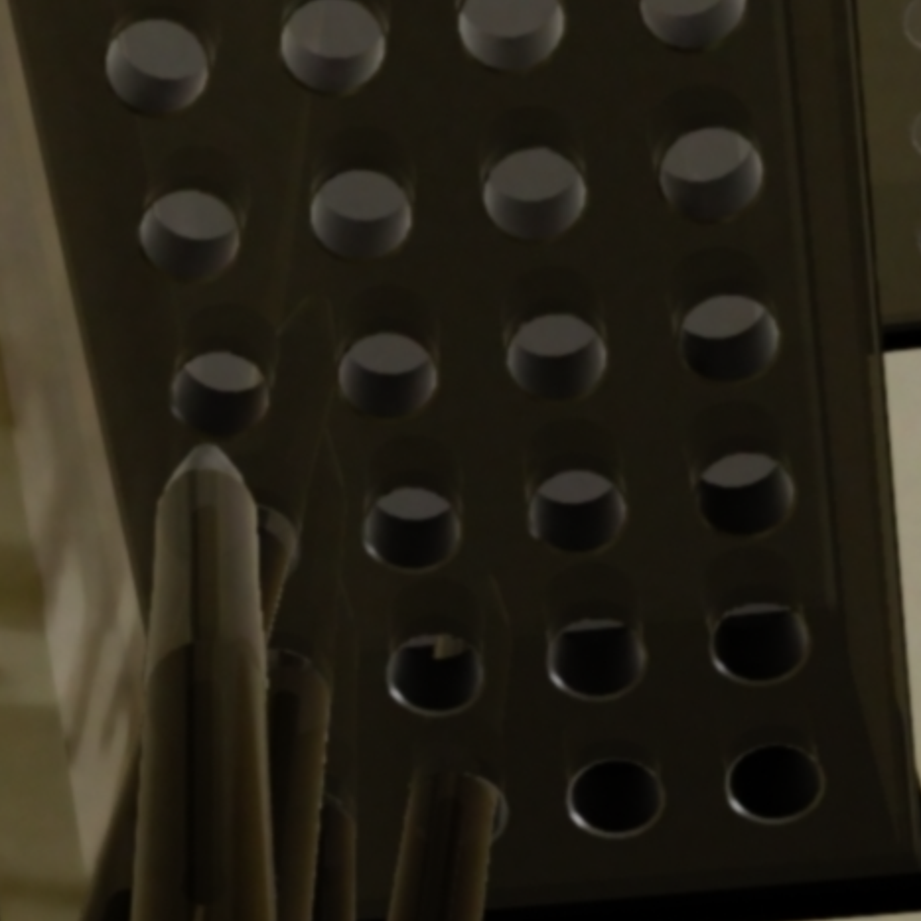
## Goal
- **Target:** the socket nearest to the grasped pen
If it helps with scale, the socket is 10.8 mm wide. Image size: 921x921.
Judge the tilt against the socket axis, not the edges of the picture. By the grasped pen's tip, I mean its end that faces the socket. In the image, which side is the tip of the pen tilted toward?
Left
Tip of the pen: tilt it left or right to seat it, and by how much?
Right by 4°
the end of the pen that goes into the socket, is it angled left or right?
left
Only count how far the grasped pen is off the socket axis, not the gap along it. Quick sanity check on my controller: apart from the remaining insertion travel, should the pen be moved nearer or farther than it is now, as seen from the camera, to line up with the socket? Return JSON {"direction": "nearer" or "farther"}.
{"direction": "nearer"}
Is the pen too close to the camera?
No.
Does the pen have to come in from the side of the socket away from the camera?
Yes
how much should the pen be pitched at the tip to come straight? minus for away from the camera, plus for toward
+12°
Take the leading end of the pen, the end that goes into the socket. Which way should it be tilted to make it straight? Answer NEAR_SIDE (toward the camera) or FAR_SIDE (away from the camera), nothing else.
NEAR_SIDE
